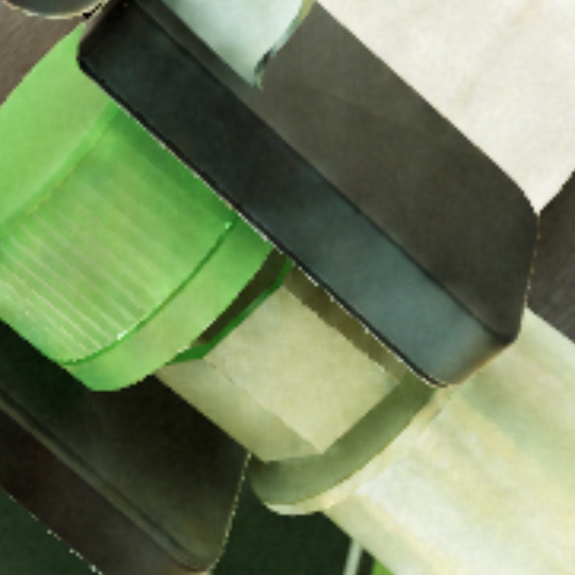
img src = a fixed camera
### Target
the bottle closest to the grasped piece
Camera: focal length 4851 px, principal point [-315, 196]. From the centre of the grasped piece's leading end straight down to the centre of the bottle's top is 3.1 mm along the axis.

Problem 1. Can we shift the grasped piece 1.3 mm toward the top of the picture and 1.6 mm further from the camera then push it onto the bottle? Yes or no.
No. Tilt the grasped piece's back end 2.5 deg nearer to the camera, pivoting on its leading end. Then make that move, and slide it straight on.
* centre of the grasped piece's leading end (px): [200, 251]
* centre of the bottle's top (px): [235, 257]
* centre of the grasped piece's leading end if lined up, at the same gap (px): [205, 233]
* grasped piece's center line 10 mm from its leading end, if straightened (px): [101, 171]
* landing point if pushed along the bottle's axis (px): [230, 275]
